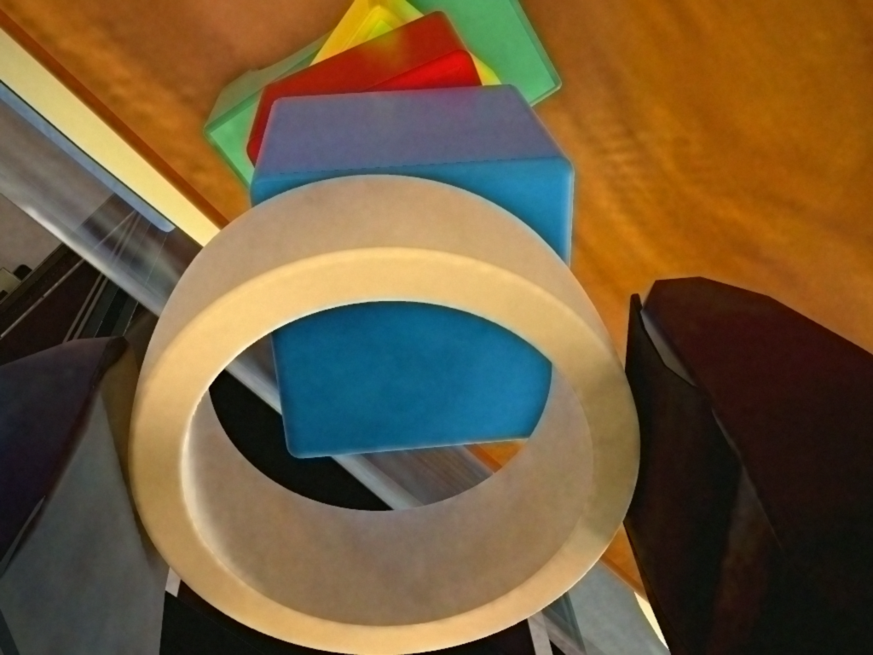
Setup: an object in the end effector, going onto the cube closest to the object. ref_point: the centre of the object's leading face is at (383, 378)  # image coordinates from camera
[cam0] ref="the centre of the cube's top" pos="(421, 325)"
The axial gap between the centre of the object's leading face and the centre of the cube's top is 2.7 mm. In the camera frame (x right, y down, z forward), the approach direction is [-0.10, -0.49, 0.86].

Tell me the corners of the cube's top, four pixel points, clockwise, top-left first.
(244, 181), (579, 160), (565, 442), (287, 466)
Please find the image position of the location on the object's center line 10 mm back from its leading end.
(389, 444)
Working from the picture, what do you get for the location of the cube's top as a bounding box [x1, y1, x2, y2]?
[244, 160, 579, 466]
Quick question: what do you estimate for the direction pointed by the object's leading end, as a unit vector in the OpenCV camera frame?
[-0.11, -0.50, 0.86]
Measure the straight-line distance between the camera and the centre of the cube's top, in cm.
8.2 cm
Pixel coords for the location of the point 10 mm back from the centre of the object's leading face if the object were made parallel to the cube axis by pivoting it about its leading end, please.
(388, 443)
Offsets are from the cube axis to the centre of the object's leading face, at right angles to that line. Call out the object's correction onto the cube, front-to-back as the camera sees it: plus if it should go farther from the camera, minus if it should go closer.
-4 mm
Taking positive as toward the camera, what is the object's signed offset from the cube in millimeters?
-4 mm
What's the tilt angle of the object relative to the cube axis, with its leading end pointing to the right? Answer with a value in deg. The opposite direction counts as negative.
0
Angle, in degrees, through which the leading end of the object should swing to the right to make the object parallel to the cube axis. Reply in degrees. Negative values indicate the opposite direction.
0
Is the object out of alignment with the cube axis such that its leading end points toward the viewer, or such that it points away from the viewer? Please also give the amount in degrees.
1 degree toward
